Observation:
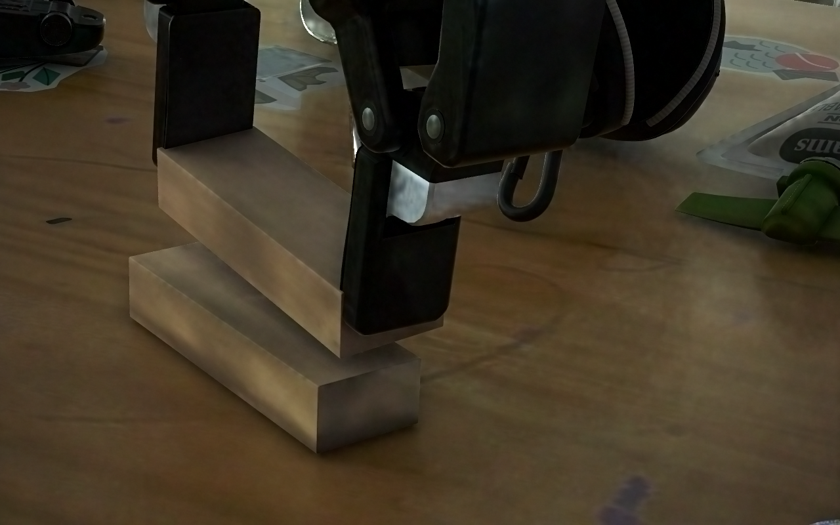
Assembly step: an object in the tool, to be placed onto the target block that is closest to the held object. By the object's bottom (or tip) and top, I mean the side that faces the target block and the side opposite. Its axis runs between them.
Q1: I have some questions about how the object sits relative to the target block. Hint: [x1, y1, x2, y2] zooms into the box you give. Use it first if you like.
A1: [20, 5, 540, 525]
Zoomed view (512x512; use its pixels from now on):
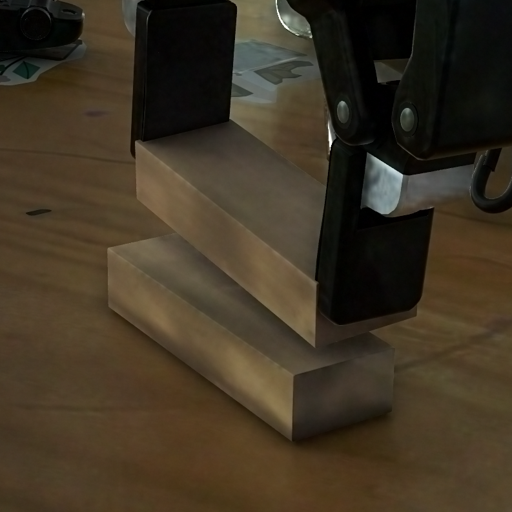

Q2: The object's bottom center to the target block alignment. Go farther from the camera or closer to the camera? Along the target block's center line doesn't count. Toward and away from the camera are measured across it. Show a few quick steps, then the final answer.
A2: Bottom at (269, 254), target block at (243, 294)
Gap along the axis ≈ 6.4 mm
Pushed straight on, it lands at (268, 282)
Its miss has a component of 12.8 px farther from the camera
Scale that way ≈ 1.88 px/mm
Offset = 12.8 / 1.88 = 6.8 mm
So: closer

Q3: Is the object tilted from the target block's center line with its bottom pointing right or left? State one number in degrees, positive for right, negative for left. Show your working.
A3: Bottom at (269, 254)
10 mm back along its center line: (269, 213)
If it were straight, that would be at (270, 211)
The difference has a component of 0.5 px left
At about 4.74 px/mm, that's 0.5 / 4.74 = 0.1 mm
Its top leans asin(0.1 / 10) = 1° that way, so its bottom points right
So: 1

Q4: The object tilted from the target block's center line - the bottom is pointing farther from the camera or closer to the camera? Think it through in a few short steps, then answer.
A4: If it were straight, the object would be seen about 67° from end-on
It's seen about 62° from end-on
Its top leans 67 - 62 = 5° closer to the camera, so its bottom points farther from the camera
So: farther

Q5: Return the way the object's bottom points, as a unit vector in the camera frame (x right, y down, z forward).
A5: [-0.04, 0.88, 0.47]

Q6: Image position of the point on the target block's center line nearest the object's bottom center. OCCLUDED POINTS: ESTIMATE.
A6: (243, 266)

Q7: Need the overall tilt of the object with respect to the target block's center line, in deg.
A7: 6
